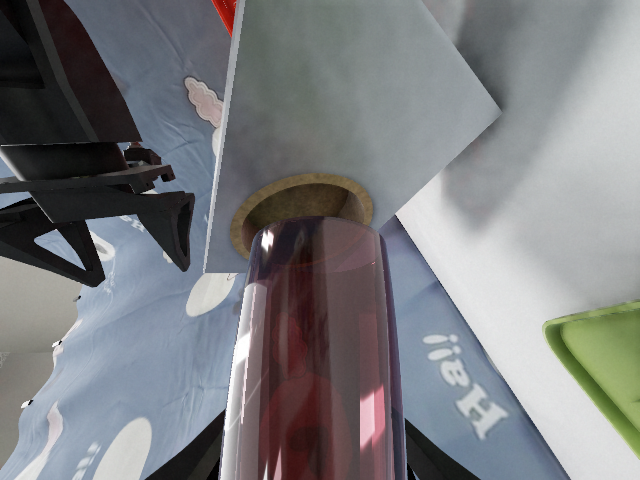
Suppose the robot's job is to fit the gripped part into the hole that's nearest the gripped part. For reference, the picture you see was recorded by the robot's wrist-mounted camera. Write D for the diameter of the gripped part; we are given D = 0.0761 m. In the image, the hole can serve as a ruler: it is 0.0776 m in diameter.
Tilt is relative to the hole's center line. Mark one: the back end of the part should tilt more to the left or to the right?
right

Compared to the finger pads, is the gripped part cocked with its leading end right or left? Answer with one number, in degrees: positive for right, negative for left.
-1

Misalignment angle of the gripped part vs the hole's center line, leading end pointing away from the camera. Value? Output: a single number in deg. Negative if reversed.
-4

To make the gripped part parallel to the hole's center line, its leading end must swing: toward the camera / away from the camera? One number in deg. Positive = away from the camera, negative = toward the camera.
4
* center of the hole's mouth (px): [306, 233]
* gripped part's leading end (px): [319, 253]
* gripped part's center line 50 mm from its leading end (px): [316, 350]
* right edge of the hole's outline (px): [364, 217]
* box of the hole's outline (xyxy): [241, 183, 364, 264]
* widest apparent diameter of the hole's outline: 126 px
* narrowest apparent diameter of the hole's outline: 77 px
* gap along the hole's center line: 15.8 mm
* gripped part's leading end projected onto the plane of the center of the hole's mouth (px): [313, 232]
